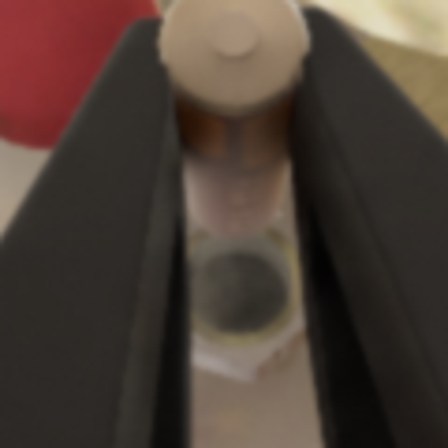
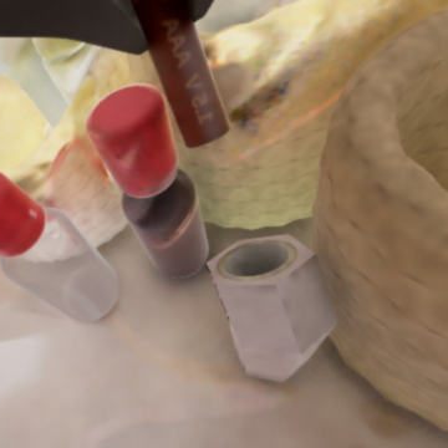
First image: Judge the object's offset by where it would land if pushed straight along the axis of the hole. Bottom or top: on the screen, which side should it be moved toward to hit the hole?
bottom
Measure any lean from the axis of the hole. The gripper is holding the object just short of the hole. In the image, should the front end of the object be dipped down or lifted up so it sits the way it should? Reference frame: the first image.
down
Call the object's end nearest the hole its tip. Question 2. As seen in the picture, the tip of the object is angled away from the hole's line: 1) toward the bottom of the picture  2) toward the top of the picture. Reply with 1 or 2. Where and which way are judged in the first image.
2
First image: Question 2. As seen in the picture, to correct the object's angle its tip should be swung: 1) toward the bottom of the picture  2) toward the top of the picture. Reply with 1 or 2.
1
